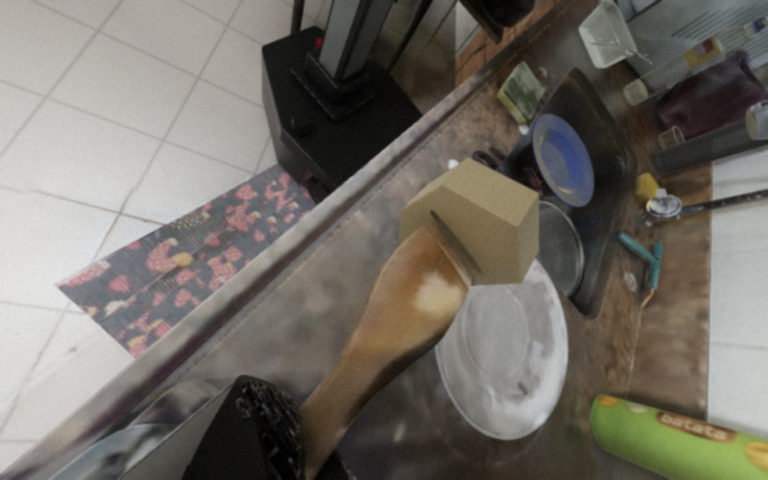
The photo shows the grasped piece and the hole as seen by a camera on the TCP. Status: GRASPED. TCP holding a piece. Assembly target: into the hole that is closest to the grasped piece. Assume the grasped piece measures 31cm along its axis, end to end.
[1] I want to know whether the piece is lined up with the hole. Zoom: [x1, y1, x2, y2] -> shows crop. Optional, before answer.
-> [230, 110, 600, 480]
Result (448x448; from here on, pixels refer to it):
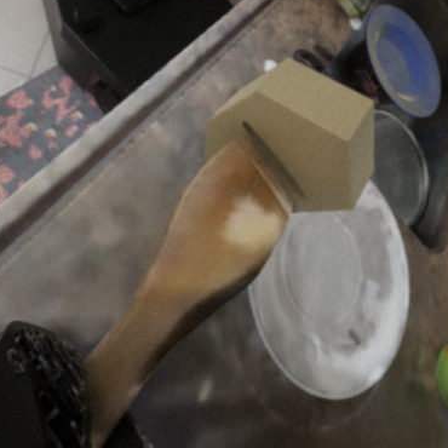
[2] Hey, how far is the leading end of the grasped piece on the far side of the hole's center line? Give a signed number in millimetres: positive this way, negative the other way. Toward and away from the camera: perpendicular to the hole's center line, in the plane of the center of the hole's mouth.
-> 1.8
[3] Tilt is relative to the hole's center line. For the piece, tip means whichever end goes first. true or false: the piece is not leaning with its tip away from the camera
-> false
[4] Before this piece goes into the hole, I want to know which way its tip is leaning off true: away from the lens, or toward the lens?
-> Away from the lens
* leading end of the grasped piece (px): [267, 169]
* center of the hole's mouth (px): [274, 161]
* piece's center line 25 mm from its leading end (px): [251, 191]
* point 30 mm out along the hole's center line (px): [249, 194]
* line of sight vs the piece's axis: 39°
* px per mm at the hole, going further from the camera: 1.0
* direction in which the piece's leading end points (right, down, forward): [0.56, -0.48, 0.68]
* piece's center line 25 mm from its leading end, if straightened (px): [246, 197]
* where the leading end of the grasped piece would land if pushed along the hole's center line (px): [273, 162]
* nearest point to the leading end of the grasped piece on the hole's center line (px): [269, 168]
